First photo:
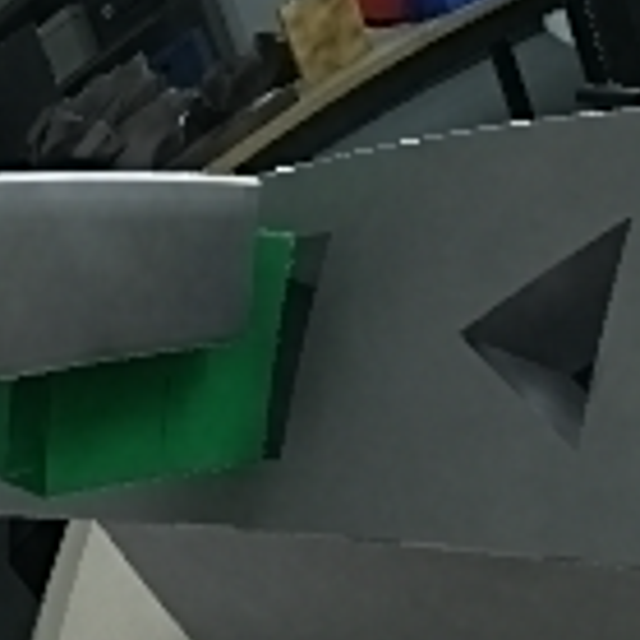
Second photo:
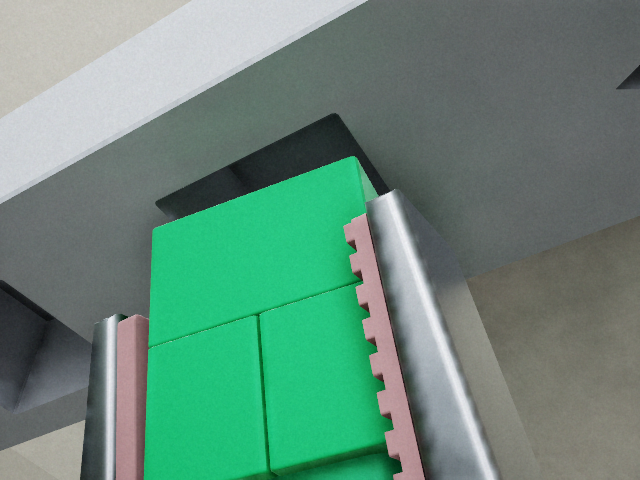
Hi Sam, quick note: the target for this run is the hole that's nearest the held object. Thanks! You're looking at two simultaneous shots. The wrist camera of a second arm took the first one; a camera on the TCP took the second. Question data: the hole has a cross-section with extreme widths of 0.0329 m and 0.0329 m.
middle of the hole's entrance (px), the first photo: (244, 349)
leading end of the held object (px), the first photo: (221, 341)
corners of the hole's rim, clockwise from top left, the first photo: (219, 253), (332, 231), (280, 460), (174, 460)
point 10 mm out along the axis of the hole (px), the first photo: (197, 337)
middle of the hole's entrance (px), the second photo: (298, 228)
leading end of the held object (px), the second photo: (295, 249)
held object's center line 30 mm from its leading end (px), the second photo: (316, 435)
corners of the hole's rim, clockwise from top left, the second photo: (152, 202), (336, 111), (432, 252), (269, 315)
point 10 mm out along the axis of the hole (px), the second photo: (297, 273)
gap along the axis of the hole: 5 mm
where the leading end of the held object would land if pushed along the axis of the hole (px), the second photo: (295, 227)
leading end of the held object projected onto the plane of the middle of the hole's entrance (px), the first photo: (244, 347)
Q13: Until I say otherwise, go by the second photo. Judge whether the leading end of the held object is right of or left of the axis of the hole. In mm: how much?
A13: 0 mm
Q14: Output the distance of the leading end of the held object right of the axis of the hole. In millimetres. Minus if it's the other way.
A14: 0
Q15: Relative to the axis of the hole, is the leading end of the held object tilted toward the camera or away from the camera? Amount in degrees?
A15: toward, 9 degrees
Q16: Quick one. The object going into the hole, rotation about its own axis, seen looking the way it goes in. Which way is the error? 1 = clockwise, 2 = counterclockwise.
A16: 1
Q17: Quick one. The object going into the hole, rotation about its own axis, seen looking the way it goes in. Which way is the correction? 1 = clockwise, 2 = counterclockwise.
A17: 2
